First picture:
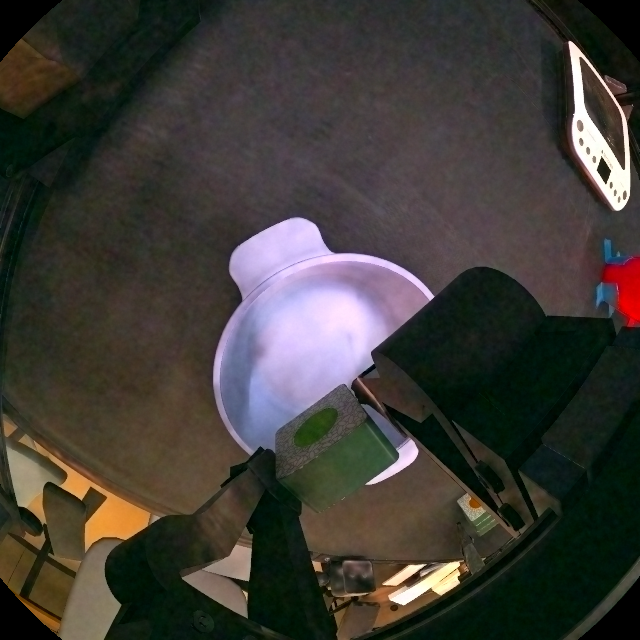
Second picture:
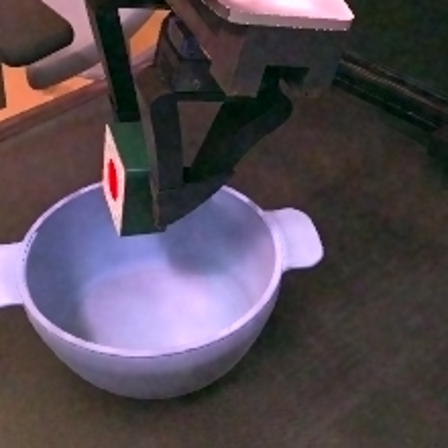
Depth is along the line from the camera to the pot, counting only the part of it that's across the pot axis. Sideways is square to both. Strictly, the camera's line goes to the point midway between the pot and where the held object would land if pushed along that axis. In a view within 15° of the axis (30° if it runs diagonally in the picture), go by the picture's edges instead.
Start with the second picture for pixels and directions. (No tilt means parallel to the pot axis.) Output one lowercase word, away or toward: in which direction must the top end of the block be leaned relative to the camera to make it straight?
away

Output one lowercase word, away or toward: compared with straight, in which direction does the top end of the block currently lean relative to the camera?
toward

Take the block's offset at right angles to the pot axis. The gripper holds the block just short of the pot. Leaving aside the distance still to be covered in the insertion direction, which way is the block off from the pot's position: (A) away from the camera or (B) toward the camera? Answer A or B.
A

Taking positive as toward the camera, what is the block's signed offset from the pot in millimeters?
-16.0 mm

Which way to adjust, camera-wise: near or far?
Near.

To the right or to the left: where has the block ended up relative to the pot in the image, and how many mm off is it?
To the left, 4.8 mm

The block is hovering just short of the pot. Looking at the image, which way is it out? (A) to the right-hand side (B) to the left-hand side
B

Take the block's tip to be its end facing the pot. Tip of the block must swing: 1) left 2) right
2

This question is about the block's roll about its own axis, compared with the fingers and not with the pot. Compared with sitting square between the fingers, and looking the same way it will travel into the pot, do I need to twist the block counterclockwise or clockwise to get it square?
counterclockwise
